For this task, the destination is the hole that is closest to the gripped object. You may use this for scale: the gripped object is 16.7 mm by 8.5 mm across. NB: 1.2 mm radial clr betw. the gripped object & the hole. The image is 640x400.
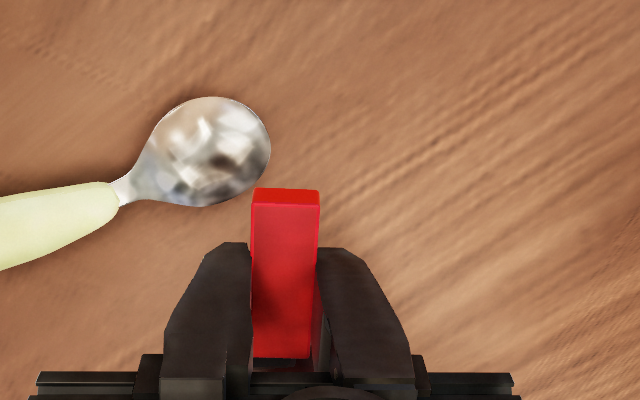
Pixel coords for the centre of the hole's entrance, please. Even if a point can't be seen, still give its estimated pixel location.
[259, 352]
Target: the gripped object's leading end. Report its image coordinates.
[279, 348]
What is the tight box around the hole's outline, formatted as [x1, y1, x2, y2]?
[223, 335, 293, 369]
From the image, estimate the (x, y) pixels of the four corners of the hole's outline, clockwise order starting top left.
[229, 340], [293, 335], [290, 364], [223, 369]
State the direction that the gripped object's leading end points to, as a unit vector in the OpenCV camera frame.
[-0.07, 0.87, 0.49]
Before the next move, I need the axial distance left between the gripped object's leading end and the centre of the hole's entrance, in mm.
3
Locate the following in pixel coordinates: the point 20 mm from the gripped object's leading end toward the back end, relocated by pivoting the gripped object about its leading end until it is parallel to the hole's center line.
[263, 296]
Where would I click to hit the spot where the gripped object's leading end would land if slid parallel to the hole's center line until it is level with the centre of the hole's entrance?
[281, 354]
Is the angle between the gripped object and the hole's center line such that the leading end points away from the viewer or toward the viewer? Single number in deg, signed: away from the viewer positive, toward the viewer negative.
-1
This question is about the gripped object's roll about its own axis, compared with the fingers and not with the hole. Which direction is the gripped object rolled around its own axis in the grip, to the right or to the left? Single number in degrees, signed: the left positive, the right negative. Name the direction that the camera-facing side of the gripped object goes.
2
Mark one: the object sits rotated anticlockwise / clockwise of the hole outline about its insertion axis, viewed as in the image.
anticlockwise
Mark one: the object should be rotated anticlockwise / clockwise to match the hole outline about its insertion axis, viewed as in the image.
clockwise
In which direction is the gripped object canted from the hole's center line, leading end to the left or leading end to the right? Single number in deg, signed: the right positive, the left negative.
-15
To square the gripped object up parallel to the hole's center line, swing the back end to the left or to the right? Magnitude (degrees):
15 degrees left
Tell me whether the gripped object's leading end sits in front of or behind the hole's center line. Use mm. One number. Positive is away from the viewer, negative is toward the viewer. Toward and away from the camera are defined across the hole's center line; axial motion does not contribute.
-4
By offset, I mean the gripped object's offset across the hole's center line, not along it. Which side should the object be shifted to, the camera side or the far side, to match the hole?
The far side, 4 mm.
